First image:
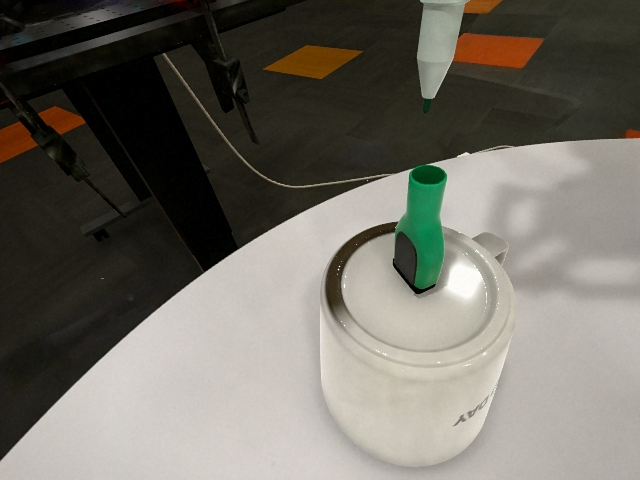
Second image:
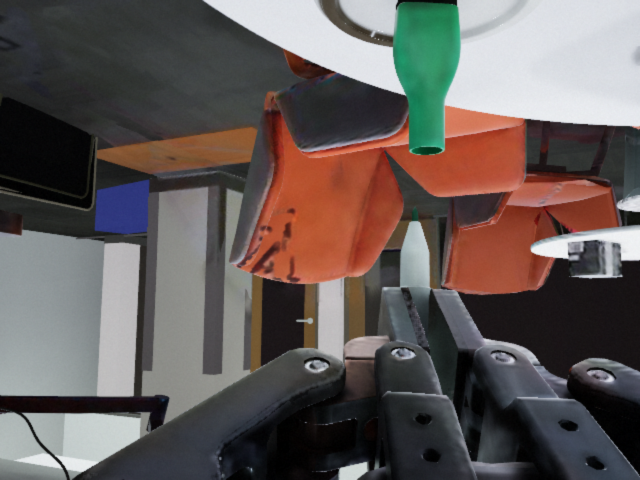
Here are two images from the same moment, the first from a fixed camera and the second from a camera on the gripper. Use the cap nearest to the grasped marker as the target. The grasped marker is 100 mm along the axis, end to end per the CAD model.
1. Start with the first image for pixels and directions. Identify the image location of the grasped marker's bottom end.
(424, 116)
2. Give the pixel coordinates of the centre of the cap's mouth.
(428, 174)
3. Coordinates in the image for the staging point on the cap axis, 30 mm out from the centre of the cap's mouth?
(443, 65)
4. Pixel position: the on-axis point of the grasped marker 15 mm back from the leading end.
(435, 52)
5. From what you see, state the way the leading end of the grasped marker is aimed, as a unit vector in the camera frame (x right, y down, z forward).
[0.05, 0.74, 0.68]
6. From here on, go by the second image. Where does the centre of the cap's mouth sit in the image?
(426, 150)
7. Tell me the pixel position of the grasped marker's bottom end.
(415, 205)
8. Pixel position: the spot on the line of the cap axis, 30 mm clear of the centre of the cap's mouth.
(427, 249)
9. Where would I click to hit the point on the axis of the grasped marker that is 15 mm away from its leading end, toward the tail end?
(414, 255)
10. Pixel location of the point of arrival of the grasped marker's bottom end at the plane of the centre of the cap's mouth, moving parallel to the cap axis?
(414, 150)
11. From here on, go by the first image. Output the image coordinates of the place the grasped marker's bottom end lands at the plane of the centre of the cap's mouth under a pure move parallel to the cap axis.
(418, 169)
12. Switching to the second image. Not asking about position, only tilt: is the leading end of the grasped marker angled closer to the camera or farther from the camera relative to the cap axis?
Farther
